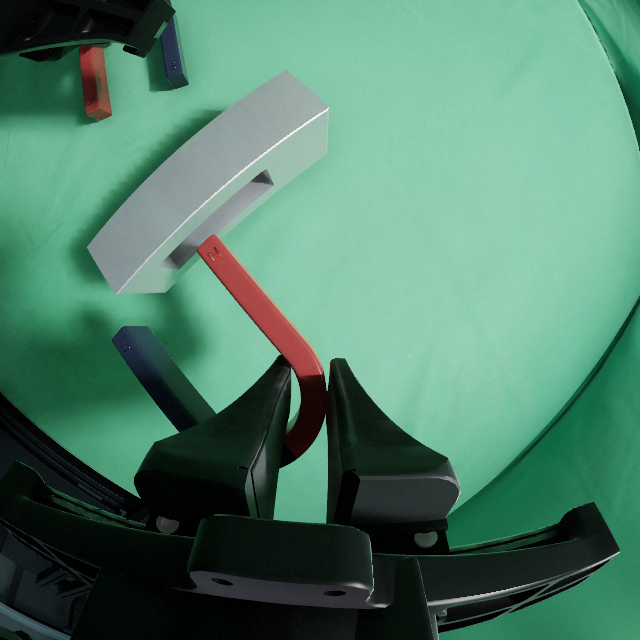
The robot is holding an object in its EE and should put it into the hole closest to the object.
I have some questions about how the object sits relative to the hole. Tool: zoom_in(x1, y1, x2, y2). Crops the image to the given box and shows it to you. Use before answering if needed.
zoom_in(10, 100, 400, 490)
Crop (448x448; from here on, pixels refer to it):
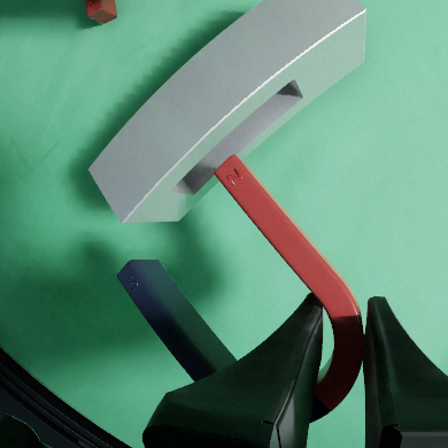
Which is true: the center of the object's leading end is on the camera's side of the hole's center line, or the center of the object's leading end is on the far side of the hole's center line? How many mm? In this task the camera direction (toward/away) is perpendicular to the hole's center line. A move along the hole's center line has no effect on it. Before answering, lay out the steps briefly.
Leading end at (181, 218), hole at (237, 140)
Gap along the axis ≈ 11.7 mm
Pushed straight in, it lands at (163, 194)
Its miss has a component of 5.1 px towards the camera
Scale that way ≈ 1.02 px/mm
Offset = 5.1 / 1.02 = 5.0 mm
=> 5.0 mm to the camera's side
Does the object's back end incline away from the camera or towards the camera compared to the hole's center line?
Towards
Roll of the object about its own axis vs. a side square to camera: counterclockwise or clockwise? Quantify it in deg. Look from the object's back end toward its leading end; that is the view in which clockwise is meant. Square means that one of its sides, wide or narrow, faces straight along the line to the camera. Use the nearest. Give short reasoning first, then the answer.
Across its leading end, its midline runs from (129, 273) to (242, 160)
Square to the camera, that would run from (118, 271) to (247, 169)
So it's rolled about 18° counterclockwise
=> 18° counterclockwise
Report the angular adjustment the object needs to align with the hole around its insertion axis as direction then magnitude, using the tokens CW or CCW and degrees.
CCW 5
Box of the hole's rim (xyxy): [168, 78, 303, 195]
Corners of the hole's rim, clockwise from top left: (168, 191), (294, 78), (303, 97), (194, 195)
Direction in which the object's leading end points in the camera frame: [-0.65, -0.76, 0.01]
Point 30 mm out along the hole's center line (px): (287, 201)
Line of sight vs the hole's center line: 68°
